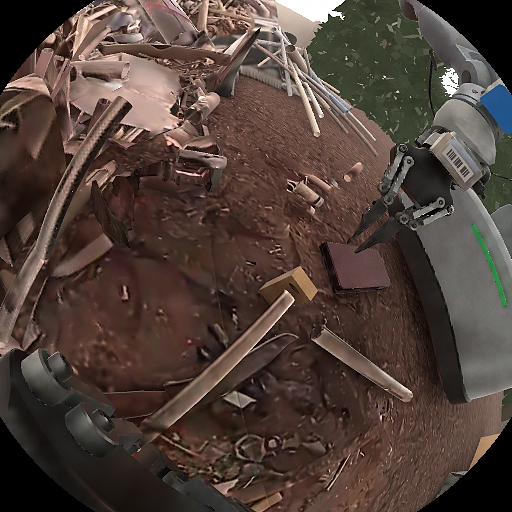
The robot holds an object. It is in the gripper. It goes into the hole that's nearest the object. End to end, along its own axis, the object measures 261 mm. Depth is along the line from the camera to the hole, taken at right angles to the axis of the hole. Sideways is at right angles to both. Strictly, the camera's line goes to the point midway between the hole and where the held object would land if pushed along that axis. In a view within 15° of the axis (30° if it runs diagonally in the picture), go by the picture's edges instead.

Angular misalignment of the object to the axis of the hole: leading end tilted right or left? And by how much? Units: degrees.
right, 1°

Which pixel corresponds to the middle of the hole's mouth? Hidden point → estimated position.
[294, 288]

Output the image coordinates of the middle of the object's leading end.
[289, 295]

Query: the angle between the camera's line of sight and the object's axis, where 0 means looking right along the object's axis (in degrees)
51°

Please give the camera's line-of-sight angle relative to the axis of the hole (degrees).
50°

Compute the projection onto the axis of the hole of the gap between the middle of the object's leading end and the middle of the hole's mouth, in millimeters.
10 mm

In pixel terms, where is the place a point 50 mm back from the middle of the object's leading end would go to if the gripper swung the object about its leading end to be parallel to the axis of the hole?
[255, 332]

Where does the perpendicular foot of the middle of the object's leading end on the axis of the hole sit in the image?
[288, 294]

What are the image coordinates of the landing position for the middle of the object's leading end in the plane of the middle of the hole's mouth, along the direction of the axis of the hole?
[295, 288]
